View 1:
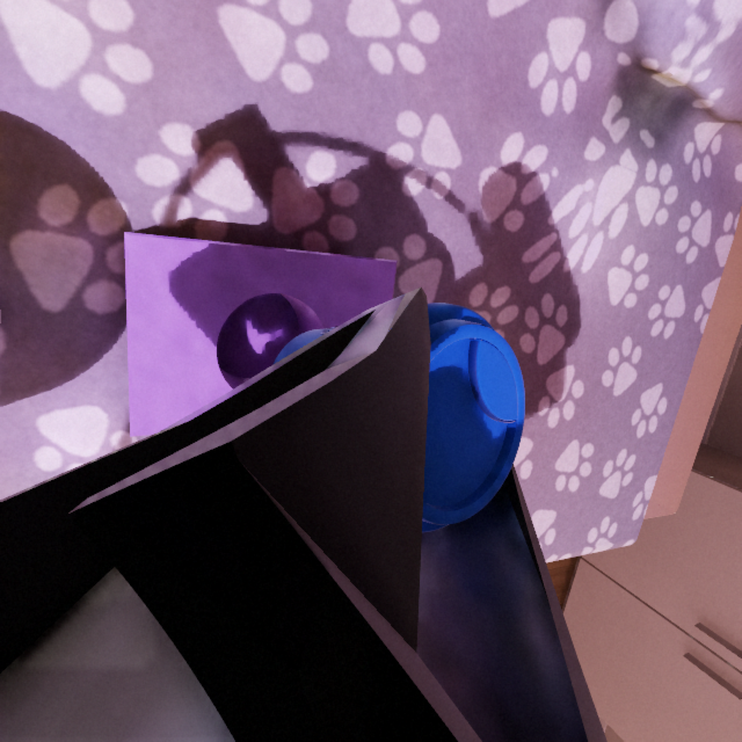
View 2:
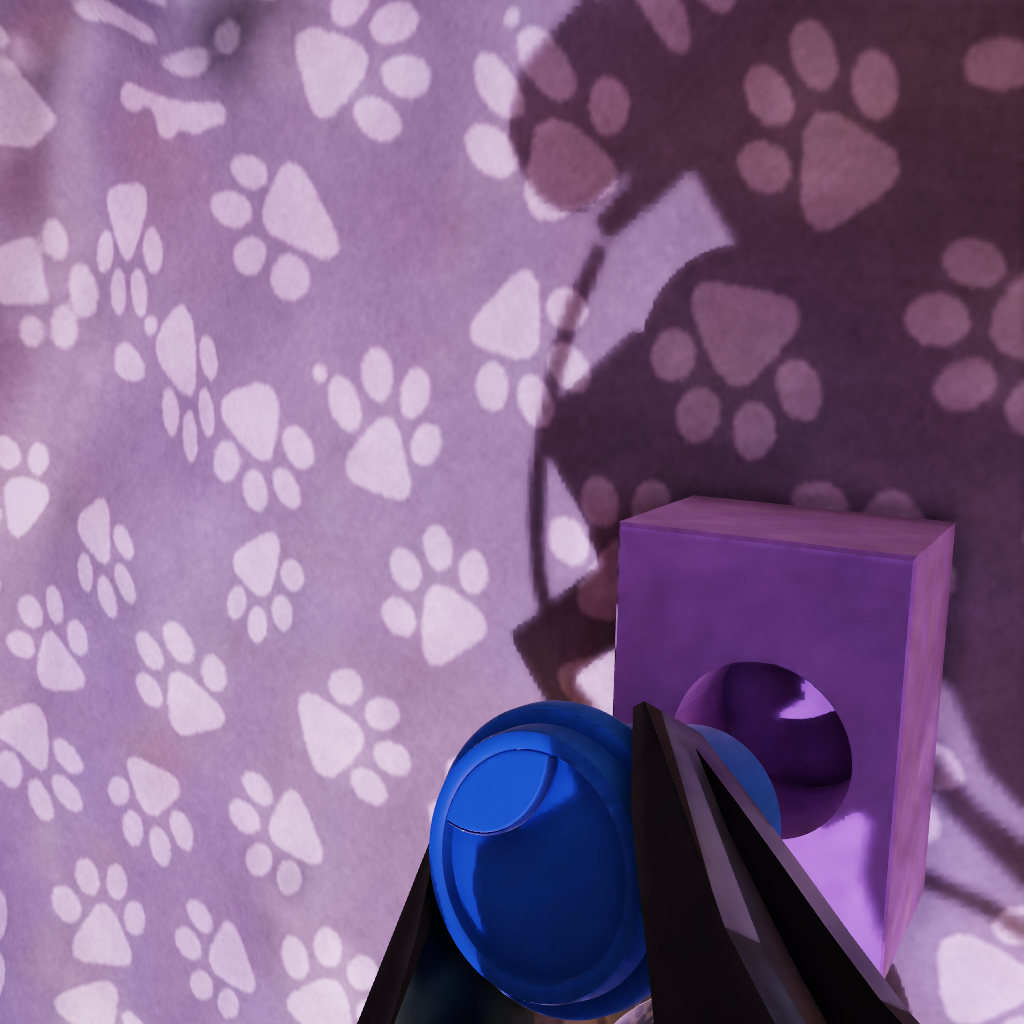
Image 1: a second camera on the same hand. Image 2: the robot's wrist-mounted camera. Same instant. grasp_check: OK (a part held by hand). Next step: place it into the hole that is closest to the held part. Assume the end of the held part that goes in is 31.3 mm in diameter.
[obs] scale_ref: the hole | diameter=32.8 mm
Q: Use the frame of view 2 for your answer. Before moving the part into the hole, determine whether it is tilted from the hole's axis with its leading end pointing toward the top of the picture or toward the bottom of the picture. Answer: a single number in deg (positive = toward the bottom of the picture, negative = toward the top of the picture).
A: +12
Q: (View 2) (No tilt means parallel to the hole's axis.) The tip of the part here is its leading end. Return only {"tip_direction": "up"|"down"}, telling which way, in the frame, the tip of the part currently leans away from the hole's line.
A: {"tip_direction": "down"}
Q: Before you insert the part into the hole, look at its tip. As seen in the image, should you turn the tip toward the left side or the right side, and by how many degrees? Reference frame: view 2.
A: The left side, 8 degrees
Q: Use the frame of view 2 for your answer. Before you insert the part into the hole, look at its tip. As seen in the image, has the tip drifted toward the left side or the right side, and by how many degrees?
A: The right side, 8 degrees
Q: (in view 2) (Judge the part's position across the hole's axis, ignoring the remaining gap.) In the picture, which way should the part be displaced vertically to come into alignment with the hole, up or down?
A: Down
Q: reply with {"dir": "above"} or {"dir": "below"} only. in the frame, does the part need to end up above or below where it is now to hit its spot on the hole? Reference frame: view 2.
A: {"dir": "below"}
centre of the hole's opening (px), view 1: (274, 349)
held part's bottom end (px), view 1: (317, 386)
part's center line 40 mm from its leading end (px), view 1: (446, 419)
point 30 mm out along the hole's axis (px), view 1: (309, 377)
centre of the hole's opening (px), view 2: (758, 750)
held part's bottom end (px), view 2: (701, 813)
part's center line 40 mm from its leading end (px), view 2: (549, 858)
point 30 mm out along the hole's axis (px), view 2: (697, 812)
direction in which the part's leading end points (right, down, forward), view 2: [0.61, 0.07, 0.79]
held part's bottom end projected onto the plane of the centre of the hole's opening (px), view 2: (767, 745)
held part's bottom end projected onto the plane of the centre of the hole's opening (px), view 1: (278, 354)
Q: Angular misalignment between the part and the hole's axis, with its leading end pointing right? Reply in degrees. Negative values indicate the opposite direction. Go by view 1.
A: -12
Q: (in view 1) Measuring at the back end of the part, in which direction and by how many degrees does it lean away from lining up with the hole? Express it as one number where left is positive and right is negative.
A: -12°
